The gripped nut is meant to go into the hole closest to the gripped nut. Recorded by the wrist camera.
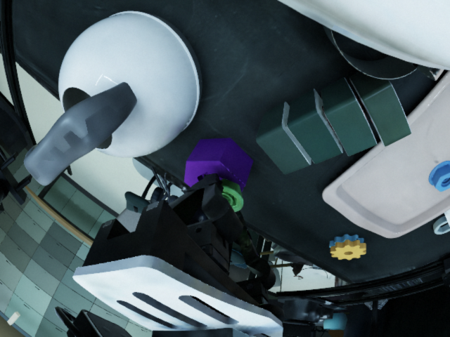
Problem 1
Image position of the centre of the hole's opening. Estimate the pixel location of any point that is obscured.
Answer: [212, 183]

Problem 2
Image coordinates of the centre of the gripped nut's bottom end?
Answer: [228, 189]

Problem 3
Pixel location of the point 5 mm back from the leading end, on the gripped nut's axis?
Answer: [226, 193]

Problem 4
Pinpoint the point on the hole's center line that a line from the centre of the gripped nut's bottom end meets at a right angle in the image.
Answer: [211, 185]

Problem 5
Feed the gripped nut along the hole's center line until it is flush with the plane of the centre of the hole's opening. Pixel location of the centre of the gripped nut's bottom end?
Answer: [228, 187]

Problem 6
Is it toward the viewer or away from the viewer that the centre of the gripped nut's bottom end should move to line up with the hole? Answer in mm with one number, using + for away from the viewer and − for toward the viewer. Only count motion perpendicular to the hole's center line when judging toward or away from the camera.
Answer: +4.9

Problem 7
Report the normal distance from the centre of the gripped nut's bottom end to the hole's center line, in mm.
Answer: 15.9
